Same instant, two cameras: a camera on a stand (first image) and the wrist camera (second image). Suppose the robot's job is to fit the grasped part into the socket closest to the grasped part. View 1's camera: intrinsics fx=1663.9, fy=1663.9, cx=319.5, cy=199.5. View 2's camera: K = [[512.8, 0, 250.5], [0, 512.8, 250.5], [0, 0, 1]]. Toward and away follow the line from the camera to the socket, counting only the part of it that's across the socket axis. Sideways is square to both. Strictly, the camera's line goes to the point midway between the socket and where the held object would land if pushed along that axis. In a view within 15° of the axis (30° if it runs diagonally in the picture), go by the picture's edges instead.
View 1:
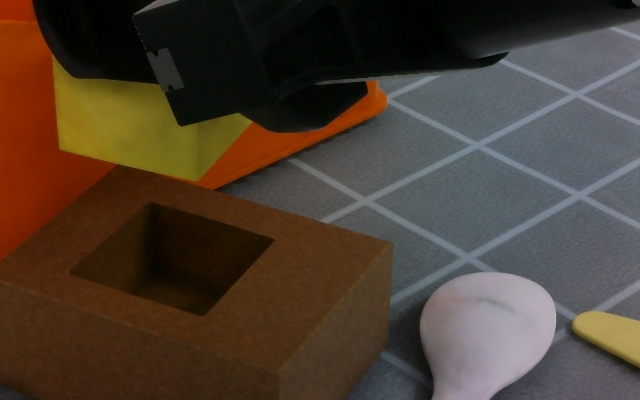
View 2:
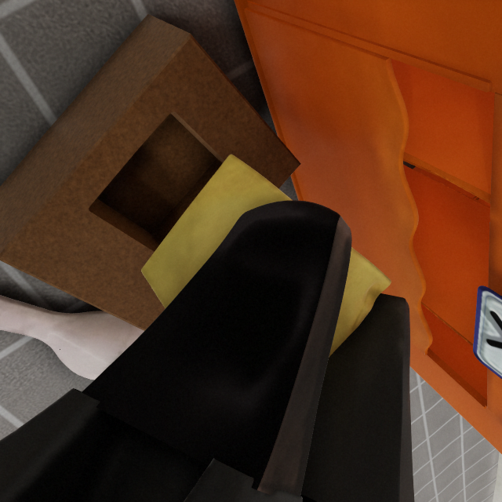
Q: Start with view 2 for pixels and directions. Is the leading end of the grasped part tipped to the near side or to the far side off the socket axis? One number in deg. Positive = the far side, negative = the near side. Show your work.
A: Leading end at [230, 242]
10 mm back along its center line: [250, 262]
If it were straight, that would be at [250, 262]
The difference has a component of 0.3 px to the near side
At about 2.94 px/mm, that's 0.3 / 2.94 = 0.1 mm
Its tail end leans asin(0.1 / 10) = 1° that way, so its leading end points to the far side
Answer: +1

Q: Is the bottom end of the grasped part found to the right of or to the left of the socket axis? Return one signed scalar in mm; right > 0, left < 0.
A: +2.1

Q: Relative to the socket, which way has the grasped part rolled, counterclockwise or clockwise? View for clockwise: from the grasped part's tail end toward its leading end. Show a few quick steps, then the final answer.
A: Across its leading end, its midline runs from [189, 295] to [273, 188]
Matched to the socket, that would run from [186, 293] to [275, 191]
So it's rolled about 4° counterclockwise
Answer: Counterclockwise

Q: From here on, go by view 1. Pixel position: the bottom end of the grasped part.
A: [163, 131]

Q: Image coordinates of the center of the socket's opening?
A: [174, 255]

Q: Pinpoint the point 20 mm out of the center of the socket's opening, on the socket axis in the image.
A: [172, 183]

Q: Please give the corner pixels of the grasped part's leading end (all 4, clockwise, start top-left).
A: [57, 151], [131, 83], [264, 111], [198, 183]

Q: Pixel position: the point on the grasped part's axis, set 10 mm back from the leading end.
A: [161, 91]

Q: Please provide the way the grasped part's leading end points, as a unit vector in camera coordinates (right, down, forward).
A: [-0.01, 0.85, 0.53]

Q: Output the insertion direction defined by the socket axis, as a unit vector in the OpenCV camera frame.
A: [-0.03, 0.85, 0.53]

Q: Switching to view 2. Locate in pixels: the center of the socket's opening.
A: [173, 194]

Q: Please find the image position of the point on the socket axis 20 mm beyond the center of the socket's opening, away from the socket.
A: [202, 225]

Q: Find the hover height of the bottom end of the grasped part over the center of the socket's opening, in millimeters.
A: 33.1

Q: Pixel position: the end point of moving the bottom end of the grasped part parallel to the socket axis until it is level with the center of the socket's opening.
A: [177, 188]

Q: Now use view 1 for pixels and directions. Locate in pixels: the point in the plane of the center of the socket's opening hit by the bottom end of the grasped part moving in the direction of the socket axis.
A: [166, 253]

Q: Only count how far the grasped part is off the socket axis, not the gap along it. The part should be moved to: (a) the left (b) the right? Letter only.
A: b

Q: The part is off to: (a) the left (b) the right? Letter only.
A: a
